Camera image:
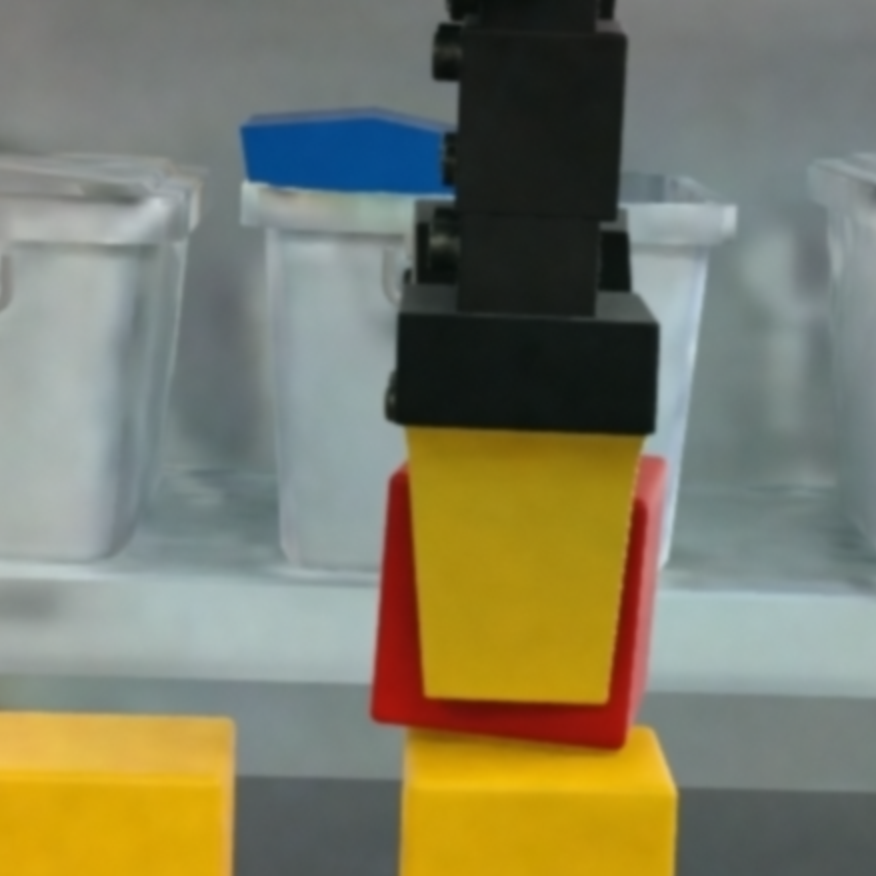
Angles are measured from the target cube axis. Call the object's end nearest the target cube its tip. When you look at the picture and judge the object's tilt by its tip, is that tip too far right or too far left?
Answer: The tip is too far left.

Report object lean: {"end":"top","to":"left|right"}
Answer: {"end":"top","to":"right"}

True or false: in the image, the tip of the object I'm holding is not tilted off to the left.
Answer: False

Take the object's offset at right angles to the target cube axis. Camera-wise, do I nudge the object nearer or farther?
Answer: nearer

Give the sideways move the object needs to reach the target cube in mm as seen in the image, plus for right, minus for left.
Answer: +3.1 mm

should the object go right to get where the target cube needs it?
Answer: yes

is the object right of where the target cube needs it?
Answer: no

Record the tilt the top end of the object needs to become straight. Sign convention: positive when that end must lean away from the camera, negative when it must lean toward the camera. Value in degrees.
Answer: 3°
